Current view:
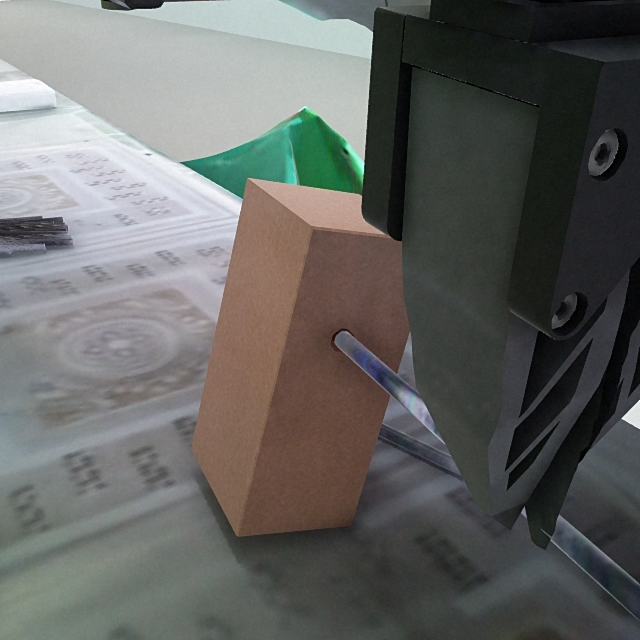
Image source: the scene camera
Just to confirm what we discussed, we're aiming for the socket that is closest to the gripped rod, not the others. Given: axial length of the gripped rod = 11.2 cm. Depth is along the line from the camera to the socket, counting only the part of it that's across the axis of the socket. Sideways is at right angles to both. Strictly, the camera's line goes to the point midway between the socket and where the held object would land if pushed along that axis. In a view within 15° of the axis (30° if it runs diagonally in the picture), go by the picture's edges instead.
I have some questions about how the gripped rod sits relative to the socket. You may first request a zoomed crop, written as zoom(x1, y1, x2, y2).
zoom(280, 290, 400, 410)
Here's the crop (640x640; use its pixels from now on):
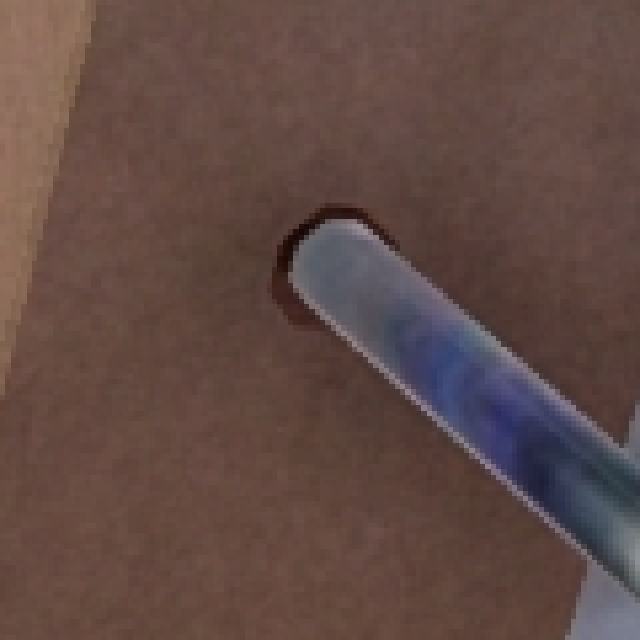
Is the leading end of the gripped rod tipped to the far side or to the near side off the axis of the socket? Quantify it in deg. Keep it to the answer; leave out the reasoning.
Near side, 5 degrees
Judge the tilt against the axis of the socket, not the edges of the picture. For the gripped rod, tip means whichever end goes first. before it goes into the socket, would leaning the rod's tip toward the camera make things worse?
yes
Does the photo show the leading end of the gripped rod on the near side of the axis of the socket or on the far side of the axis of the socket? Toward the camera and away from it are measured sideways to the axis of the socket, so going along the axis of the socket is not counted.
Near side
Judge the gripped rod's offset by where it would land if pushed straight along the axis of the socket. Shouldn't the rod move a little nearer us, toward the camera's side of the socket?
No
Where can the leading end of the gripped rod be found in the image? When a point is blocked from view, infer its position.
(330, 260)
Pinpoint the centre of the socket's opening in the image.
(334, 267)
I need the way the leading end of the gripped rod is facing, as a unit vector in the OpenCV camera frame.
[-0.50, -0.44, 0.75]
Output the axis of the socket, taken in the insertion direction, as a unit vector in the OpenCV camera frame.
[-0.42, -0.41, 0.81]
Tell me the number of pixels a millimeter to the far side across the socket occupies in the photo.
15.8
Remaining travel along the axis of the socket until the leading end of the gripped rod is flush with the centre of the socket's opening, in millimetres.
1.6 mm
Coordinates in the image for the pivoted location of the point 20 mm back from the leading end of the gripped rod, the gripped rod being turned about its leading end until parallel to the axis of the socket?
(527, 450)
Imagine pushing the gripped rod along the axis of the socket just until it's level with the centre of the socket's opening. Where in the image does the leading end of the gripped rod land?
(315, 246)
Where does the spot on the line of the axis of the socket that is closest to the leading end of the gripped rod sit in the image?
(348, 281)
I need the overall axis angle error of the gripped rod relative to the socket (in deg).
6 degrees
